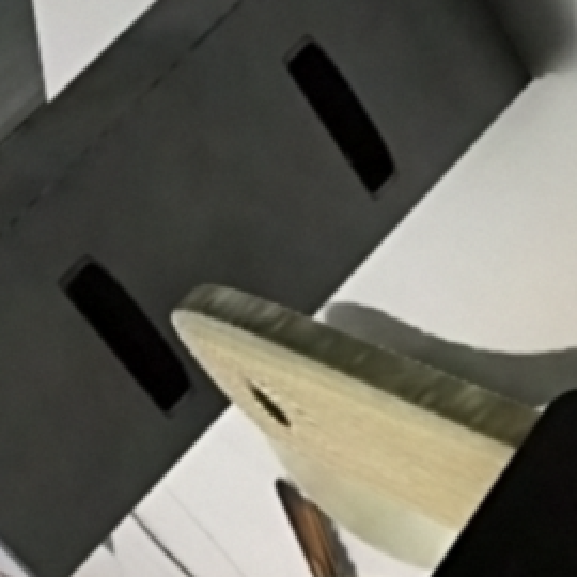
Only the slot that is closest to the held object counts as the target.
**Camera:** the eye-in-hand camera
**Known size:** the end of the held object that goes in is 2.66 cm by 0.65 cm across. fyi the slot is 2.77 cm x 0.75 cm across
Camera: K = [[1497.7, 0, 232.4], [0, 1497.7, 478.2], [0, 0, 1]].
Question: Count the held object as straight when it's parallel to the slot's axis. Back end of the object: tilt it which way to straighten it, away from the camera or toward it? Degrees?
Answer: Away from the camera, 3.8°

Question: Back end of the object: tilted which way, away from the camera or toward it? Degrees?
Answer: Toward the camera, 3.8°

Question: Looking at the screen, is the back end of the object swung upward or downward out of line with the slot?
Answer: downward

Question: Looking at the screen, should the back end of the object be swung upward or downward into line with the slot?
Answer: upward

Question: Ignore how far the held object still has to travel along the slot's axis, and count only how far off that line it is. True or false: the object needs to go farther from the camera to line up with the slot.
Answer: True

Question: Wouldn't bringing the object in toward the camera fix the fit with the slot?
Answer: No
